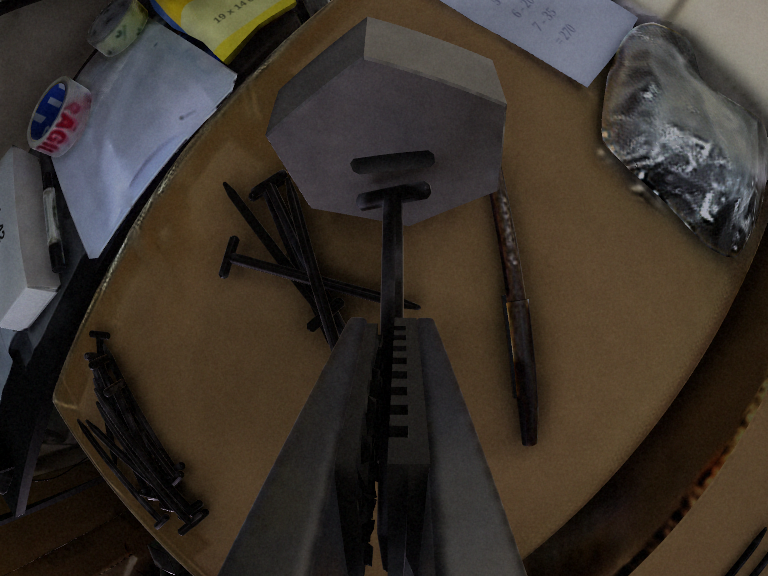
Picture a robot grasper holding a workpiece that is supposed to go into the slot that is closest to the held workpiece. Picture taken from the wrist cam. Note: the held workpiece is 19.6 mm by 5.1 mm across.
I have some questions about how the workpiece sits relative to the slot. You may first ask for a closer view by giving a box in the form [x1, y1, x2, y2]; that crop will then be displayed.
[160, 120, 580, 540]
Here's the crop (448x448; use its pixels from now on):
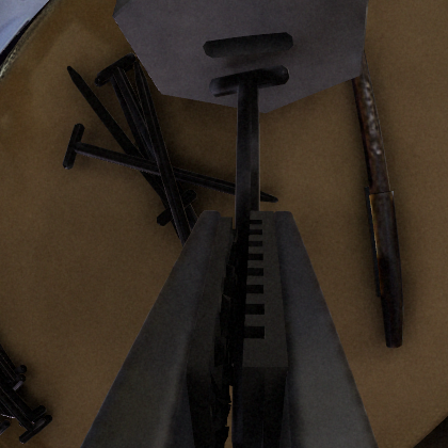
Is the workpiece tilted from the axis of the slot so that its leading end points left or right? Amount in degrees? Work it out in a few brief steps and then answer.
Leading end at (248, 73)
30 mm back along its center line: (247, 192)
If it were straight, that would be at (248, 191)
The difference has a component of 1.2 px left
At about 4.86 px/mm, that's 1.2 / 4.86 = 0.2 mm
Its rear end leans asin(0.2 / 30) = 0° that way
So: 0°
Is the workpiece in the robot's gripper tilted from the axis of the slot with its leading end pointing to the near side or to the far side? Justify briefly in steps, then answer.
If it were straight, the workpiece would be seen about 53° from end-on
It's seen about 54° from end-on
Its rear end leans 54 - 53 = 1° to the far side, so its leading end points to the near side
So: Near side
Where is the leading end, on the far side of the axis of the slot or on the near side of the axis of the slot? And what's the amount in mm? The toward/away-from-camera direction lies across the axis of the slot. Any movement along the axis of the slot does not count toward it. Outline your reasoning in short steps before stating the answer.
Leading end at (248, 73), slot at (247, 45)
Gap along the axis ≈ 4.8 mm
Pushed straight in, it lands at (248, 57)
Its miss has a component of 12.5 px to the far side
Scale that way ≈ 2.65 px/mm
Offset = 12.5 / 2.65 = 4.7 mm
So: 4.7 mm to the far side
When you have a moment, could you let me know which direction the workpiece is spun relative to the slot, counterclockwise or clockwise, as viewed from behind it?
Counterclockwise
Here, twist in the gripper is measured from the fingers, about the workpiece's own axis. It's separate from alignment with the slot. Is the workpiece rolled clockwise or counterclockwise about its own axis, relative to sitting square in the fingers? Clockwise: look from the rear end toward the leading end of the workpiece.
Counterclockwise
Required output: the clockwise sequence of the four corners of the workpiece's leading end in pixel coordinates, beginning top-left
(207, 76), (285, 59), (290, 70), (214, 85)
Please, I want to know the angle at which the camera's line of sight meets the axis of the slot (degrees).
49
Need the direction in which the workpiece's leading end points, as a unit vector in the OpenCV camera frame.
[0.02, -0.94, 0.35]
